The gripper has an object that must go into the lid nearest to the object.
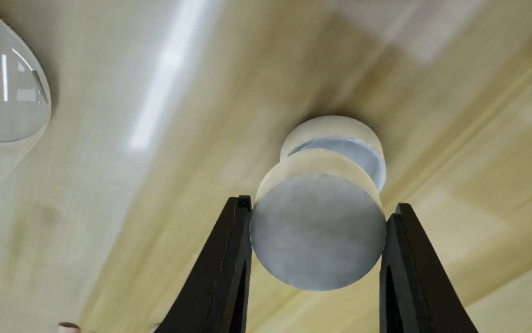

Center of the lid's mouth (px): [332, 178]
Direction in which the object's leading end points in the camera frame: [0.11, -0.37, 0.92]
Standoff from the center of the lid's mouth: 10.1 mm
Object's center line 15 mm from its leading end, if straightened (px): [318, 234]
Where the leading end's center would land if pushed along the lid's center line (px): [315, 171]

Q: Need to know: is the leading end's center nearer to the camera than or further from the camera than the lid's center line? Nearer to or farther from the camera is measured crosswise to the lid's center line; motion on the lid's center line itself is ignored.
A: Nearer

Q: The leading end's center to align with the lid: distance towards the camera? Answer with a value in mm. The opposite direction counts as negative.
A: -3.2

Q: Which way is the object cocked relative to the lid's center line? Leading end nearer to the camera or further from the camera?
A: Further

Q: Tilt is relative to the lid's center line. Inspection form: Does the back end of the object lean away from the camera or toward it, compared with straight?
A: The back end leans 20° toward the camera.
